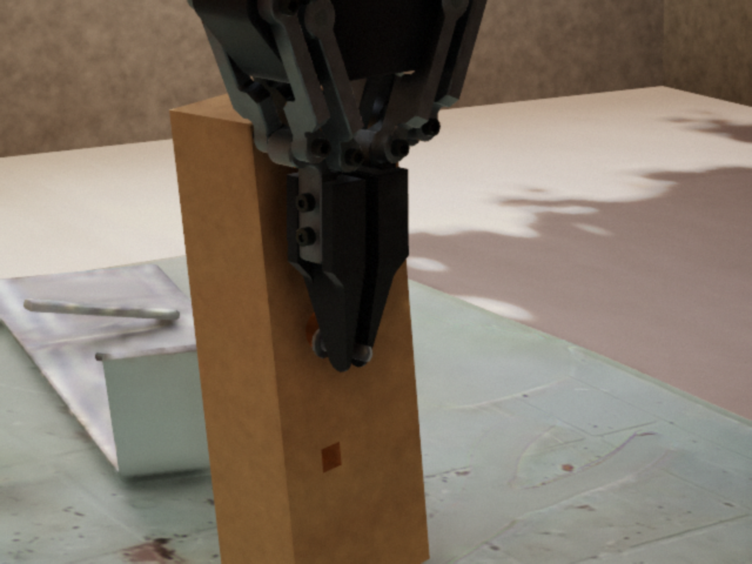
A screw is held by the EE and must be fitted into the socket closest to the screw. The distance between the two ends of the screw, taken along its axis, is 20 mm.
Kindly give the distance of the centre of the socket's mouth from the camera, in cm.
61.3 cm
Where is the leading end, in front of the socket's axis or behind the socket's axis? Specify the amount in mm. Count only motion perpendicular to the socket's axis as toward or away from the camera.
4 mm in front
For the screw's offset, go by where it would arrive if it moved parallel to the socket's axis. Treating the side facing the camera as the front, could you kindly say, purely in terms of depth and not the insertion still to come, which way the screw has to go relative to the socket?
Toward the back
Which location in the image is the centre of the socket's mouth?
[319, 329]
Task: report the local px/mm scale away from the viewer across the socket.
2.3
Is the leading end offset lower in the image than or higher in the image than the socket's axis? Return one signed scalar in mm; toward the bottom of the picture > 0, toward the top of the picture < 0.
3
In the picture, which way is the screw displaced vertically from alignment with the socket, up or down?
Down
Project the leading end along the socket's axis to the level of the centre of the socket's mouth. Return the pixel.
[307, 338]
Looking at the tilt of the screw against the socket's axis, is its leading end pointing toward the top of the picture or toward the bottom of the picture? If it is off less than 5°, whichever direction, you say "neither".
neither
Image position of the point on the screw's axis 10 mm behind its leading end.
[342, 347]
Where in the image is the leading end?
[319, 341]
